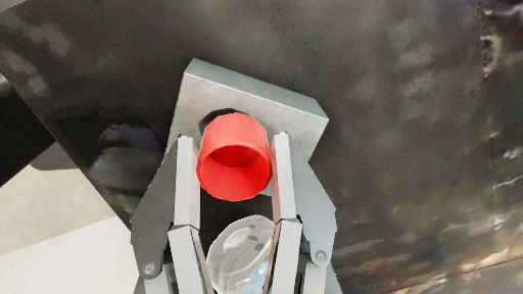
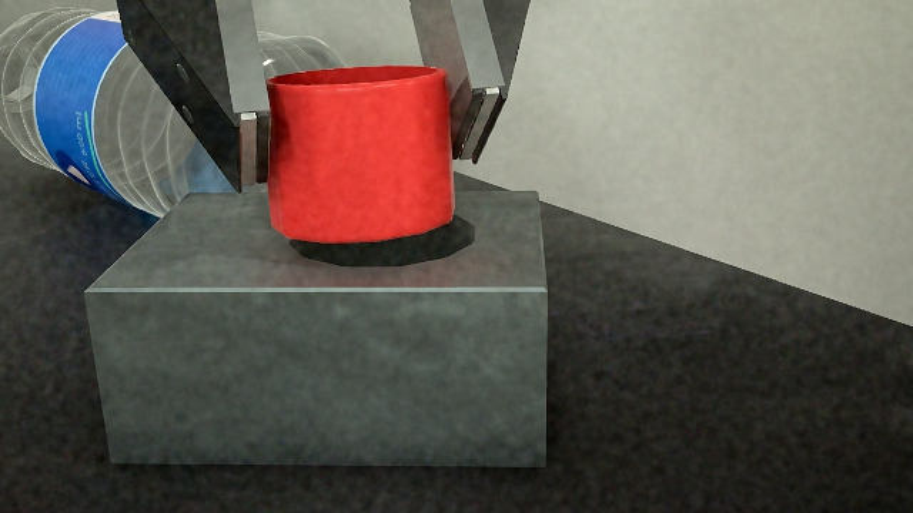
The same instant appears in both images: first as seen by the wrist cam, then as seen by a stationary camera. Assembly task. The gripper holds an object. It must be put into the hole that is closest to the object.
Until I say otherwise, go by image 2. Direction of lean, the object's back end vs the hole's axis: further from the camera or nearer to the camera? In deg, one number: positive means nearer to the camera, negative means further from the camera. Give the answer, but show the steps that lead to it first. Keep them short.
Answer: If it were straight, the object would be seen about 72° from end-on
It's seen about 76° from end-on
Its back end leans 76 - 72 = 4° further from the camera, so its leading end points nearer to the camera
Answer: -4
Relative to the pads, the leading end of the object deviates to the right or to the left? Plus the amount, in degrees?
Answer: 0 degrees
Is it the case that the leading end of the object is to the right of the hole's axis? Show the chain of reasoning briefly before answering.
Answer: Leading end at (364, 221), hole at (383, 234)
Gap along the axis ≈ 3.2 mm
Pushed straight in, it lands at (365, 237)
Its miss has a component of 18.2 px to the left
Scale that way ≈ 5.08 px/mm
Offset = 18.2 / 5.08 = 3.6 mm
Answer: no
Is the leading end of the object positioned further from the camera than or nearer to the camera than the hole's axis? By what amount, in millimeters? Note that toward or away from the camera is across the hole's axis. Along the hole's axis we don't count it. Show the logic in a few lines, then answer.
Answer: Image 2: leading end at (364, 221), hole at (383, 234)
Image 1: leading end at (235, 141), hole at (228, 139)
Let g be the gap along the axis, d the offset away from image 2's camera, and s the offset to the right in image 2
s ≈ -3.6 mm
In image 2 it looks 2.7 mm out along the axis: 0.95 g + 0.32 d = 2.7
In image 1 it looks 0.9 mm out along the axis: 0.46 g + 0.89 d - 0.08 s = 0.9
Solving: g = 3.2 mm, d = -0.9 mm
Answer: 0.9 mm nearer
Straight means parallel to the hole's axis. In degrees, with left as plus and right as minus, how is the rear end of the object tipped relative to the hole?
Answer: +2°
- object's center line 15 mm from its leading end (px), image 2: (358, 146)
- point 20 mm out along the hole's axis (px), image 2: (379, 135)
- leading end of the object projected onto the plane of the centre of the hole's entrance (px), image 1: (235, 138)
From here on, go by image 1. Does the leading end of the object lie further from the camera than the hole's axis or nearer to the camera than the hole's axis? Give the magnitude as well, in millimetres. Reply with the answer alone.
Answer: 0.5 mm nearer
